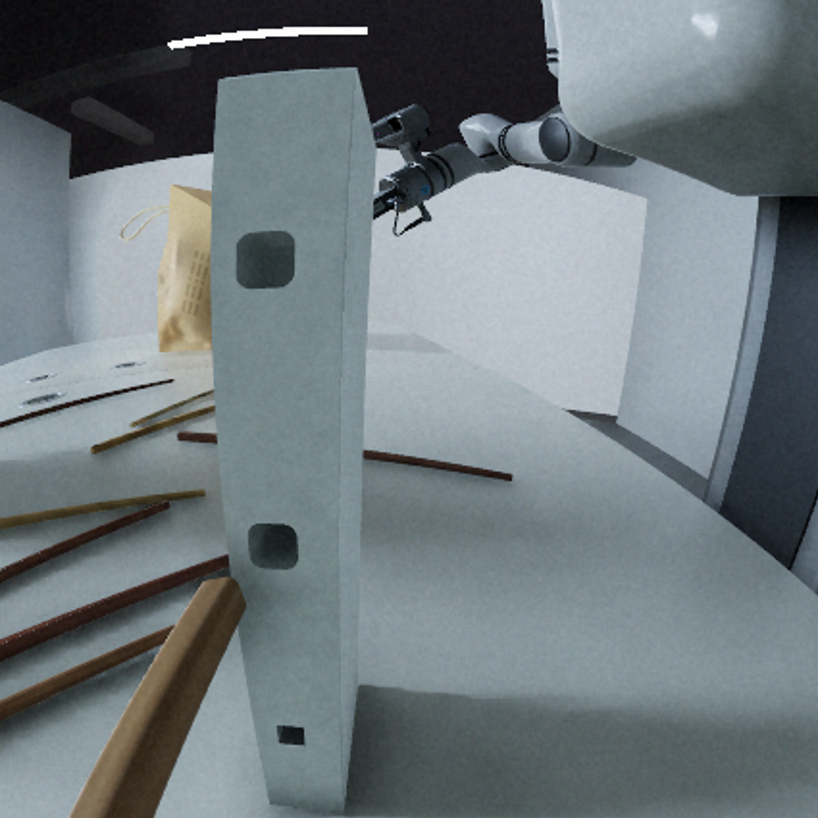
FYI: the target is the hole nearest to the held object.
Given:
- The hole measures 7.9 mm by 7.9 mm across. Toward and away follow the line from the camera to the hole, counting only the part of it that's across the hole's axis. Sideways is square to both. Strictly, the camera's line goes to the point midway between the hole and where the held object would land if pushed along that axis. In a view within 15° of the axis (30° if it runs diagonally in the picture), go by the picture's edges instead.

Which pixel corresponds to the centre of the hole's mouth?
(272, 546)
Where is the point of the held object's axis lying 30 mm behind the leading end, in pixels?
(152, 730)
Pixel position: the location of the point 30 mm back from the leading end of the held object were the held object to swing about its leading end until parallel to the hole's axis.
(156, 733)
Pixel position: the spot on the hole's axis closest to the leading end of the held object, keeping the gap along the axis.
(267, 558)
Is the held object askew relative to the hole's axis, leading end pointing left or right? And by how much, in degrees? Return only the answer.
right, 1 degree
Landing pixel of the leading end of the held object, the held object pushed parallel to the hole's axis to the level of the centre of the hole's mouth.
(231, 581)
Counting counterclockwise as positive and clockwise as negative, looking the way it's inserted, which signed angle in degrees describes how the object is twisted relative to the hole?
13°
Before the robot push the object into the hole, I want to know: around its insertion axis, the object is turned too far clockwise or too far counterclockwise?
Too far counterclockwise
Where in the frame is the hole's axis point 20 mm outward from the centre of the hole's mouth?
(238, 621)
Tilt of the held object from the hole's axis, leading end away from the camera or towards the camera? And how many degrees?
away, 1 degree
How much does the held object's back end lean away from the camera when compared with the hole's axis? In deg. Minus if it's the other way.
-1
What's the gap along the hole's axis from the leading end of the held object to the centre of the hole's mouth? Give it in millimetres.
3.9 mm
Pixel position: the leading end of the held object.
(224, 594)
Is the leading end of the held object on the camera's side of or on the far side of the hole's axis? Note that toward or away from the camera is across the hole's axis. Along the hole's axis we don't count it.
far side
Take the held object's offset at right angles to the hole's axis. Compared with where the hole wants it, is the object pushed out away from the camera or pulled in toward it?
Pushed out
